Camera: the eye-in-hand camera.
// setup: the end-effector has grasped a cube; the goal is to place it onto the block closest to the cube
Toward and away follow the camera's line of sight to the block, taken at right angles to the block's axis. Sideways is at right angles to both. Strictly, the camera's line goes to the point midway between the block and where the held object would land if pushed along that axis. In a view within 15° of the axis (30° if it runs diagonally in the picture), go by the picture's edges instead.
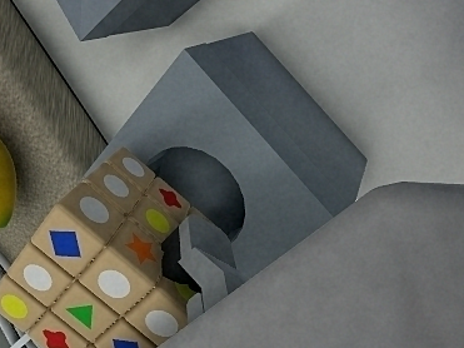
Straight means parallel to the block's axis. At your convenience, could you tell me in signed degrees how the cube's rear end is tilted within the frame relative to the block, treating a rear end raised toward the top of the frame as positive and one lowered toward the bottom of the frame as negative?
-10°
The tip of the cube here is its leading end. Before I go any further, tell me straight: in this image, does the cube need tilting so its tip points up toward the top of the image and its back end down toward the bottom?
No
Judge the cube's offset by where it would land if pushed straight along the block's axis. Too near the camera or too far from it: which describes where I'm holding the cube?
Too far from it.
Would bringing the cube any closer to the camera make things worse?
No
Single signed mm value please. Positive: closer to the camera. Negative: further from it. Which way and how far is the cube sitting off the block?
-19
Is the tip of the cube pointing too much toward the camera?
No
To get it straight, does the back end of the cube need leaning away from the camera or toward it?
Away from the camera
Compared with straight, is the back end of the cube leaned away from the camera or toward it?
Toward the camera
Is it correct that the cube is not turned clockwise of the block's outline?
Yes
